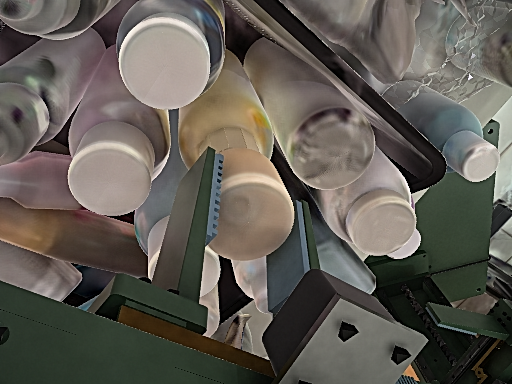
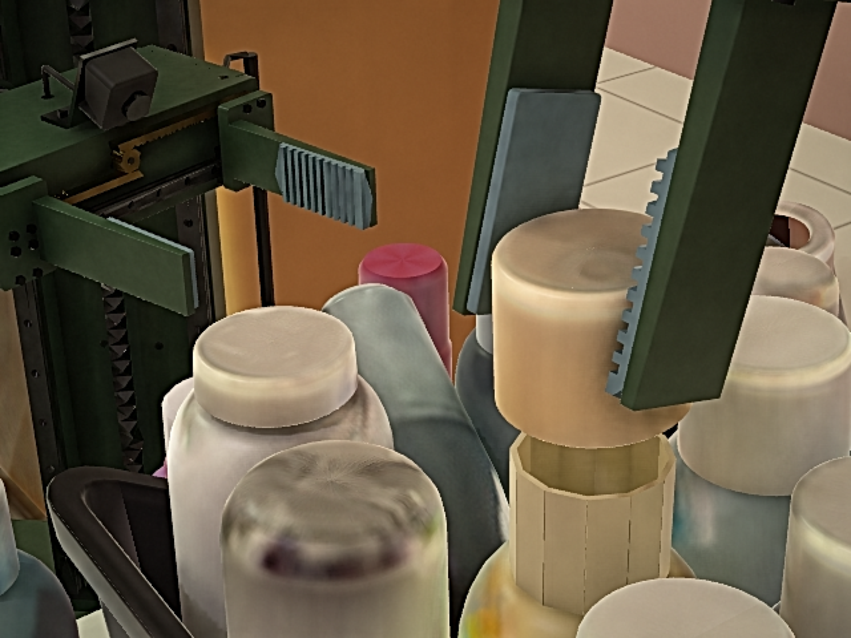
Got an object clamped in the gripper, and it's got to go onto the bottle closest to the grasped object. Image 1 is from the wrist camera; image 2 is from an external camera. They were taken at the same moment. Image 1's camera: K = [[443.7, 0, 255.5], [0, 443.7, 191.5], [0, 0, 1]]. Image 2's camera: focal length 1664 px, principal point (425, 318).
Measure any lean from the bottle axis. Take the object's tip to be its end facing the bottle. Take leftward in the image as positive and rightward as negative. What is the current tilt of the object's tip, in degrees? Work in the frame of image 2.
-3°

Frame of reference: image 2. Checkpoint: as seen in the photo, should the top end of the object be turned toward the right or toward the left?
right

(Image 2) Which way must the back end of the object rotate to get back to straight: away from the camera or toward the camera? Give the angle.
Away from the camera, 2°

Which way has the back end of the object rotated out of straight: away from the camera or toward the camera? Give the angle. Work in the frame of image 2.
Toward the camera, 2°

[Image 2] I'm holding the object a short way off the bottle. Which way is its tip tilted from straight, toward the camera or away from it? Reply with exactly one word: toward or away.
away

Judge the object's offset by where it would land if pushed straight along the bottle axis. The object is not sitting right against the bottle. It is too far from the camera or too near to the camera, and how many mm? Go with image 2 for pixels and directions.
Too near to the camera, by 3.3 mm.

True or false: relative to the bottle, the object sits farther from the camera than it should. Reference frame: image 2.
False
